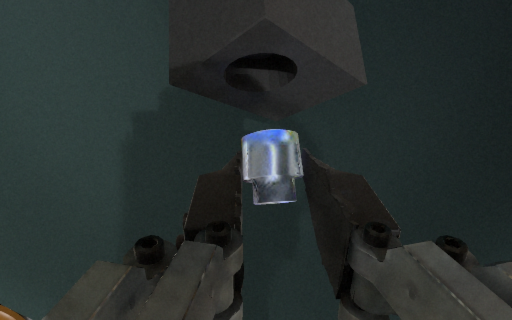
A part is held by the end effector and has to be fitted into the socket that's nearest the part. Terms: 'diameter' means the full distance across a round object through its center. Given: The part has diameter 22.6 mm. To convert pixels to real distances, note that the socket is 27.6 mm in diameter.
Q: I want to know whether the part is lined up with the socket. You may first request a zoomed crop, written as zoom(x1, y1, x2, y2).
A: zoom(130, 0, 370, 240)
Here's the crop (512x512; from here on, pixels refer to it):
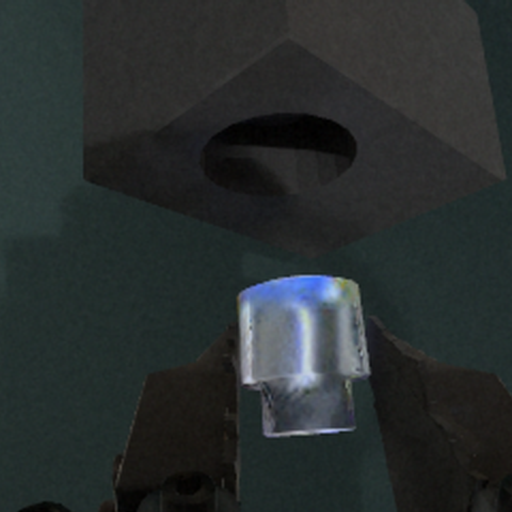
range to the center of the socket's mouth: 12.6 cm
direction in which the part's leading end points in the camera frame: [-0.08, -0.98, 0.18]
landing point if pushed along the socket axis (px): (288, 183)
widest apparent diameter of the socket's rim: 158 px
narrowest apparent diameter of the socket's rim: 81 px
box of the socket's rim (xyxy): [200, 113, 357, 195]
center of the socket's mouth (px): (278, 159)

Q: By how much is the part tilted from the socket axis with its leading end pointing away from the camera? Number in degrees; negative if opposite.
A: -5

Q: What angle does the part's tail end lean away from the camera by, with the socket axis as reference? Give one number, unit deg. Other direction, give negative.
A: 5

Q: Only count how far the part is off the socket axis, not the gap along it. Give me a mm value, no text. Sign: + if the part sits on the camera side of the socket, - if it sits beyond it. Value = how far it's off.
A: -9.5
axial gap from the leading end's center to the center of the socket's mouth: 21.0 mm
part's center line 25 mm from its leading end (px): (309, 426)
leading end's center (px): (297, 288)
